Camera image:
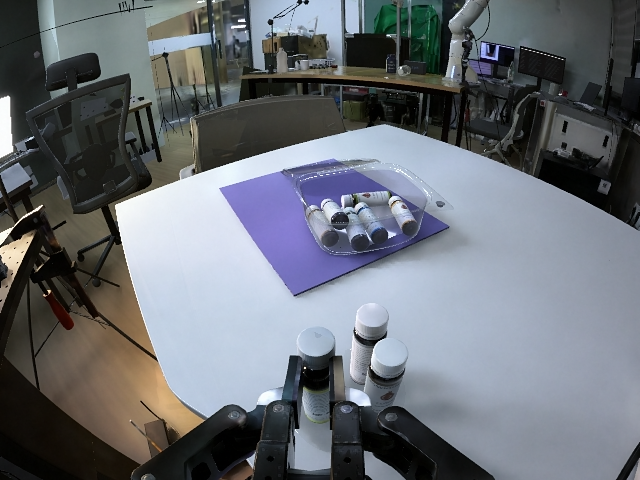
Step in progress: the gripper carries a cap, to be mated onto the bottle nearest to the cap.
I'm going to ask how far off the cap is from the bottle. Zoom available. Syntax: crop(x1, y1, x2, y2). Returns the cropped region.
crop(260, 310, 360, 410)
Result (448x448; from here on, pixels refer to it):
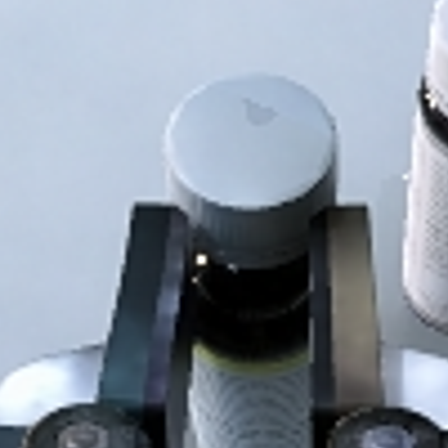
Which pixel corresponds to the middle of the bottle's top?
(255, 249)
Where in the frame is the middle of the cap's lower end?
(253, 198)
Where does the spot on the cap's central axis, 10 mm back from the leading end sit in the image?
(251, 154)
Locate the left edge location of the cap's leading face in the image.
(169, 203)
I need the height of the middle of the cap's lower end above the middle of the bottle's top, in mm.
9.3
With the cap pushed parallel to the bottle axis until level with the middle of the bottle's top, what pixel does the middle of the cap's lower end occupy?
(255, 236)
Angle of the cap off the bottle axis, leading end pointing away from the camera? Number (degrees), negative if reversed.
0.1
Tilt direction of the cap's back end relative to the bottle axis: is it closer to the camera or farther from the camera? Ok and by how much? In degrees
0.1° closer
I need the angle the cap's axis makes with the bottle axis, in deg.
0.9
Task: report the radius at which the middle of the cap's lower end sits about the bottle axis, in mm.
2.1
